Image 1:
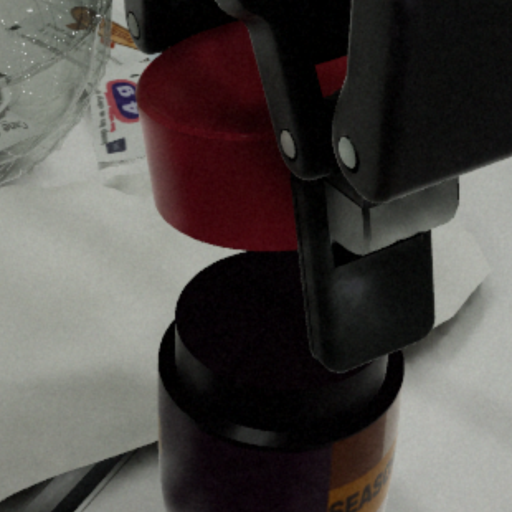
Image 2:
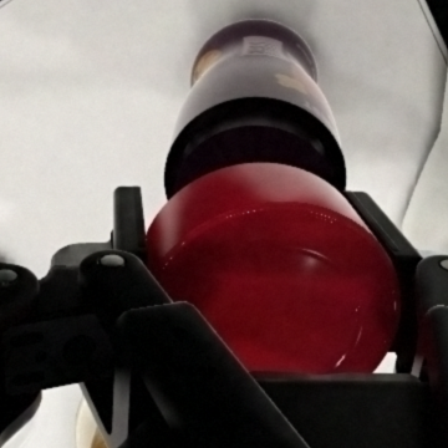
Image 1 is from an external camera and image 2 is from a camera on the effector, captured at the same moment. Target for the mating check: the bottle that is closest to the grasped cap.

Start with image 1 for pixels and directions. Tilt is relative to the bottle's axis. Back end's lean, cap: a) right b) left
b
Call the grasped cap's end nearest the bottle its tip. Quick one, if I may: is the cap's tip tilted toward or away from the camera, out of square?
Toward
